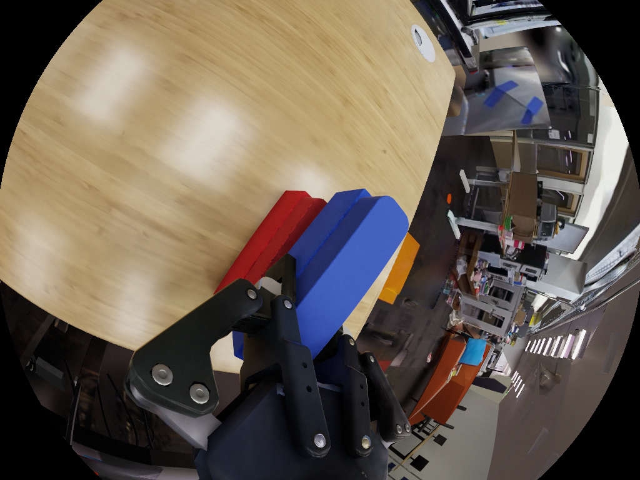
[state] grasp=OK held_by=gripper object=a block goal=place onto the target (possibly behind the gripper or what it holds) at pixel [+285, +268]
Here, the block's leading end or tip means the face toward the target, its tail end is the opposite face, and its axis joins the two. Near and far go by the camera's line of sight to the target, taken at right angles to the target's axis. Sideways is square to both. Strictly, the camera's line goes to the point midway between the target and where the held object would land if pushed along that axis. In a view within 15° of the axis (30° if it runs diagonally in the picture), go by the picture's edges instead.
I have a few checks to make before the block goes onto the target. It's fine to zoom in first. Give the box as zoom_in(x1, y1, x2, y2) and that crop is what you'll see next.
zoom_in(140, 140, 410, 410)
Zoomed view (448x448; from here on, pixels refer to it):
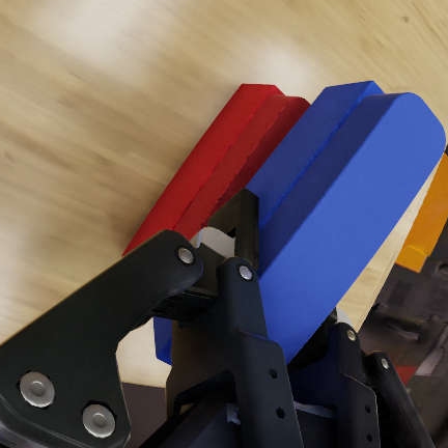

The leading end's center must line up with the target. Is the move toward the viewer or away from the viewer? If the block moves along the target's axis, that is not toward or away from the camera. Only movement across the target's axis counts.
toward

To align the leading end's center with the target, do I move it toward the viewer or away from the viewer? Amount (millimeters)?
3 mm toward

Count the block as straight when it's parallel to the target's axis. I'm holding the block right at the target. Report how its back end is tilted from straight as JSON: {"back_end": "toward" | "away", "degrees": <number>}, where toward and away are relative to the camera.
{"back_end": "toward", "degrees": 13.3}

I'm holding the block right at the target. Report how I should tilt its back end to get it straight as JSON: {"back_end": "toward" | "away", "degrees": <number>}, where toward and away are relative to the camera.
{"back_end": "away", "degrees": 13.3}

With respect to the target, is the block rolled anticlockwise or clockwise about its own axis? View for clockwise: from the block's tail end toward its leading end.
clockwise

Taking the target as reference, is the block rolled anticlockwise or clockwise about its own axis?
clockwise

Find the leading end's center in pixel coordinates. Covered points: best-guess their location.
(263, 218)

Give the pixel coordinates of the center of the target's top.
(241, 213)

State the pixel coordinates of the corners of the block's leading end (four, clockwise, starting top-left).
(326, 85), (369, 130), (207, 340), (151, 308)

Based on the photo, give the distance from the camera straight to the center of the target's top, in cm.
17.2 cm

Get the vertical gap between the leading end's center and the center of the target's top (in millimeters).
13

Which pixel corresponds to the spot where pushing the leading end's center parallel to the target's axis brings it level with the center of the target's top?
(250, 209)

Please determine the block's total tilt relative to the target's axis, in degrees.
13.7
